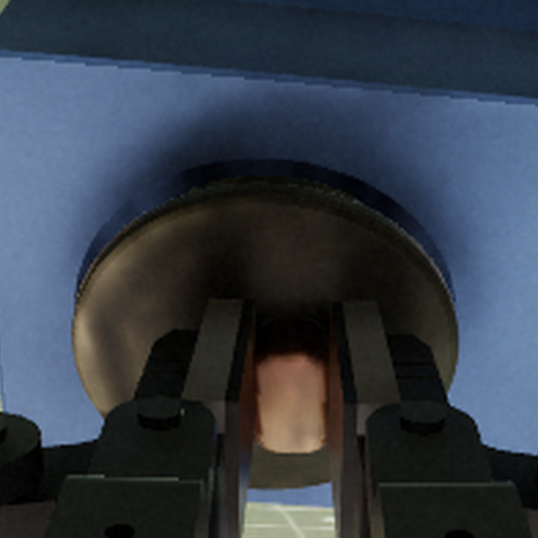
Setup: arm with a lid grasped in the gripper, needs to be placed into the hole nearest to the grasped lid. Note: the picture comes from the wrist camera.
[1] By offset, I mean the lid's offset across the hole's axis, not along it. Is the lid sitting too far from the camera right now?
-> No
